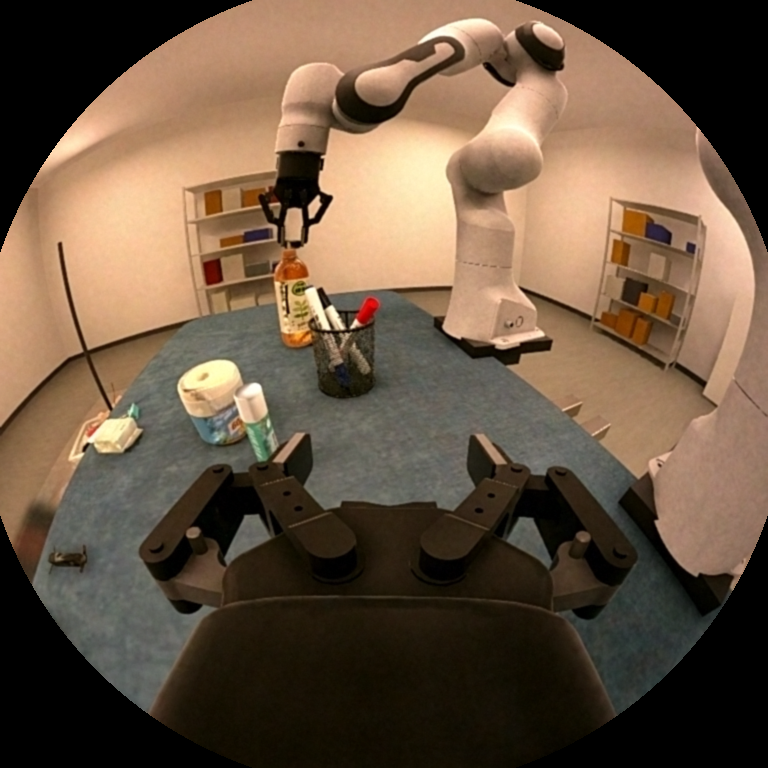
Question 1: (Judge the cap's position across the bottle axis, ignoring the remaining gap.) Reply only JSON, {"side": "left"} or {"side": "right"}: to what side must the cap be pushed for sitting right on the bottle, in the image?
{"side": "left"}

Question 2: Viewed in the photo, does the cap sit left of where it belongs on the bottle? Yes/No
No

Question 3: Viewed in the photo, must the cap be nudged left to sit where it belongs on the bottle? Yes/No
Yes

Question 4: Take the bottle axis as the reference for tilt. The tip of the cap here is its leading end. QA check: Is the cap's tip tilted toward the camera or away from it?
The tip is tilted 7° away from the camera.

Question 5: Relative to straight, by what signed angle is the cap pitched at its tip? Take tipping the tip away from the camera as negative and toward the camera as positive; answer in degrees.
-7°

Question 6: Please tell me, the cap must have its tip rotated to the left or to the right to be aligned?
To the right.

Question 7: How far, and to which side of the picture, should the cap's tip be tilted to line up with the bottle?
6° to the right
